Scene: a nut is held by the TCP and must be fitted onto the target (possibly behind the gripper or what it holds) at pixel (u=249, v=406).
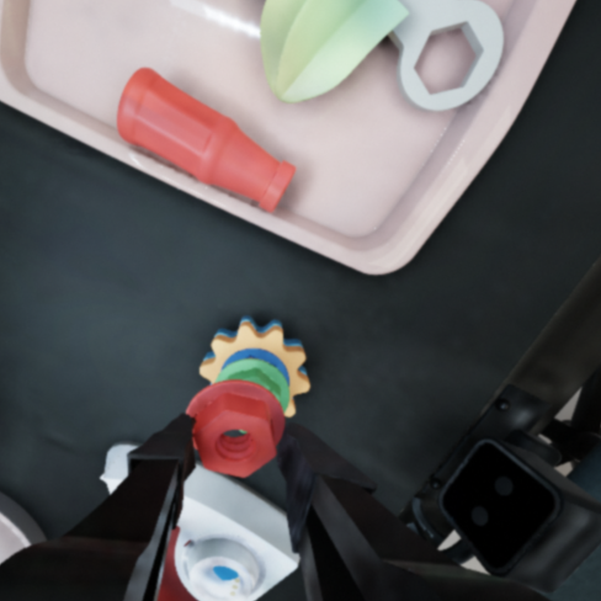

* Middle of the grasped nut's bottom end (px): (234, 421)
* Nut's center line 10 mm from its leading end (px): (235, 440)
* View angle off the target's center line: 27.3°
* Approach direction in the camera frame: [0.12, -0.27, 0.95]
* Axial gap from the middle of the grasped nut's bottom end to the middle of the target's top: 26 mm
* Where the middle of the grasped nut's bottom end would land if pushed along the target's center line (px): (240, 389)
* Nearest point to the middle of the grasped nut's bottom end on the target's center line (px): (246, 441)
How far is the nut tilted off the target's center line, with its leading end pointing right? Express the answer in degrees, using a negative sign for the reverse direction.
-7.5
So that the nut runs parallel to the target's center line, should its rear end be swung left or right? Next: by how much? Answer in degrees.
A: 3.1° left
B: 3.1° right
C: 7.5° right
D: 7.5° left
D
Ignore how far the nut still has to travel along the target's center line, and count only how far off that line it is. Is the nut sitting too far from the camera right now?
No
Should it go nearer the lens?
No
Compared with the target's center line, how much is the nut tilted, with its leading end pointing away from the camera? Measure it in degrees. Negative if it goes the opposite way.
-6.8
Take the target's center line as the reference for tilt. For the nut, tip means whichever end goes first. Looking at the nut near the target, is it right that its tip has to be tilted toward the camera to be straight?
No
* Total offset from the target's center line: 9 mm
